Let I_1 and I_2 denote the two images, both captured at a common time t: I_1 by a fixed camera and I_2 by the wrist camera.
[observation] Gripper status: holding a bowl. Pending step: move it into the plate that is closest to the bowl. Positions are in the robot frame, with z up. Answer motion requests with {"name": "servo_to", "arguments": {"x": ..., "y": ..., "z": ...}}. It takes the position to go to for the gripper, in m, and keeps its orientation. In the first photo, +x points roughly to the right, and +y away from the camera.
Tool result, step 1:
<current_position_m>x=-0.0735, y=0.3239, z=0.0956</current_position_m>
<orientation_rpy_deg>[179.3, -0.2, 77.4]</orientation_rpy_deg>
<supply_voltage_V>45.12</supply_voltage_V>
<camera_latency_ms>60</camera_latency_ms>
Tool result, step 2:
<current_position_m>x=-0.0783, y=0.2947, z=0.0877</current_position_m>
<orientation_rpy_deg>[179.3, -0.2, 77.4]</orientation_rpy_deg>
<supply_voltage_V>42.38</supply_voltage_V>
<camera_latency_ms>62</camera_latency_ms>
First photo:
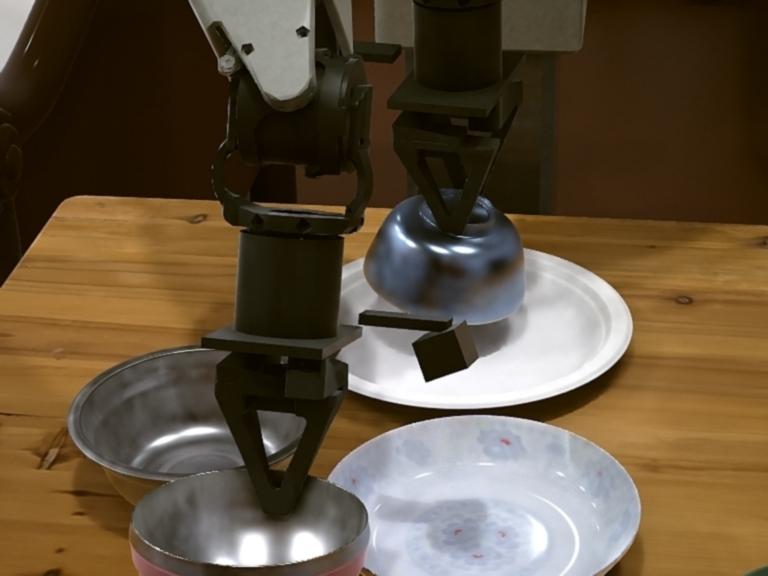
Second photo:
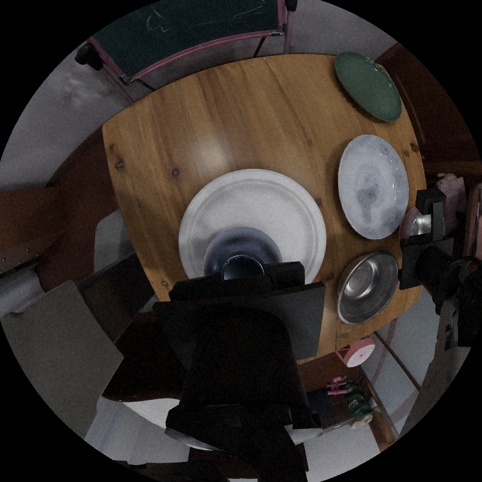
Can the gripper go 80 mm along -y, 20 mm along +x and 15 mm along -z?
{"name": "servo_to", "arguments": {"x": -0.0583, "y": 0.2147, "z": 0.0727}}

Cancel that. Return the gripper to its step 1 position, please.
{"name": "servo_to", "arguments": {"x": -0.0735, "y": 0.3239, "z": 0.0956}}
